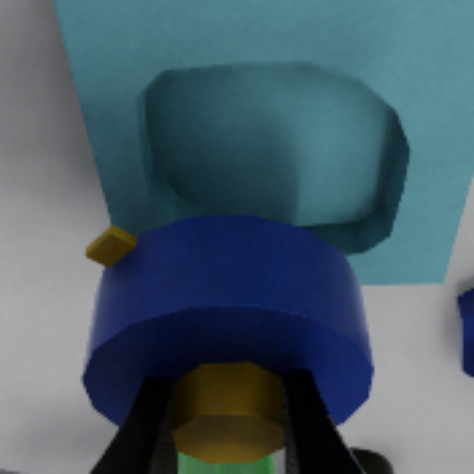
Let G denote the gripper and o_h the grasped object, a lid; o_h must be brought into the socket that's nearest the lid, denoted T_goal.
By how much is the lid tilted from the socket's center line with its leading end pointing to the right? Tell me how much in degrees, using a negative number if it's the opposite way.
-1

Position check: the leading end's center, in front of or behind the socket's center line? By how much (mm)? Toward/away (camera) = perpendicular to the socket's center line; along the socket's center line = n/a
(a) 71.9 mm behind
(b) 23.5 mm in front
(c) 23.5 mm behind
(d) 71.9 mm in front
c

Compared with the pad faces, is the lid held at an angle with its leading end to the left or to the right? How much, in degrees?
0°

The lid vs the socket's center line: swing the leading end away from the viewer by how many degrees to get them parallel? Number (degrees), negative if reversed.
1

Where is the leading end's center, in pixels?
(229, 303)

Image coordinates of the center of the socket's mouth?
(275, 174)

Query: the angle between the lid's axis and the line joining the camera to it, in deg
54

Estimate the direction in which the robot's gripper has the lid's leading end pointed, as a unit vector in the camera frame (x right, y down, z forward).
[-0.02, -0.74, 0.67]

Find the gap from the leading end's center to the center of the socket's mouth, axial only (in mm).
26.2

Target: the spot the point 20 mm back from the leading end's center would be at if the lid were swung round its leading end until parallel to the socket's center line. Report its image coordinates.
(228, 366)

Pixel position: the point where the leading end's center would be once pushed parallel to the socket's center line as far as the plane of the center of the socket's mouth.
(231, 232)
